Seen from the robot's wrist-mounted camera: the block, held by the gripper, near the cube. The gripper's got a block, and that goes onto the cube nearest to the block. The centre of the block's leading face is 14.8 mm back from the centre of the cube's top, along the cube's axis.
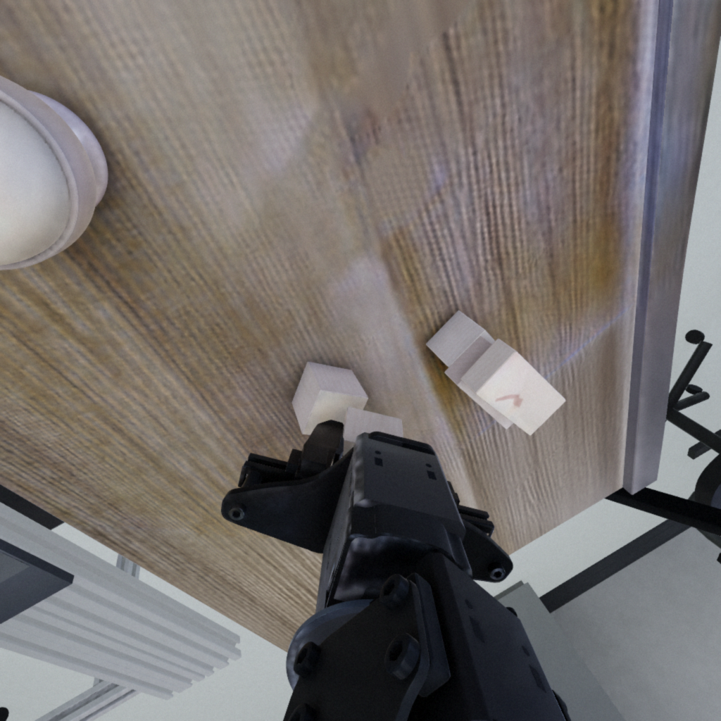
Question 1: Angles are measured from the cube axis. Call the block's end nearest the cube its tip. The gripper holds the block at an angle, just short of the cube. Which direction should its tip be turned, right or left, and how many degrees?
Left, 19 degrees

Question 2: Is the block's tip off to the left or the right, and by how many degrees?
The right, 19°

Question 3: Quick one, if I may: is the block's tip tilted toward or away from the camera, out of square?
Away

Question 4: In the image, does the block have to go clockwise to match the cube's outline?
Yes.

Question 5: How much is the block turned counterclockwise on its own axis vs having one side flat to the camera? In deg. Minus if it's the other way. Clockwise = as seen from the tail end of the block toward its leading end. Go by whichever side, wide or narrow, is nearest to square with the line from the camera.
-11

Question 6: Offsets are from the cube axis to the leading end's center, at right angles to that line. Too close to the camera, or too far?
Too far.

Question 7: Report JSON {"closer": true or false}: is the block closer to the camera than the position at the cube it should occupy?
{"closer": false}
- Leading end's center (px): (368, 434)
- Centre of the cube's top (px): (335, 416)
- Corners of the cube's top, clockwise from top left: (320, 389), (369, 397), (349, 439), (301, 435)
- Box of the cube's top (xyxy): [301, 389, 369, 439]
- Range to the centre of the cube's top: 21.7 cm
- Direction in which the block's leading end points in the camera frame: [0.06, -0.44, 0.90]
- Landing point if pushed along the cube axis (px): (359, 416)
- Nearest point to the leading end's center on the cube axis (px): (343, 433)
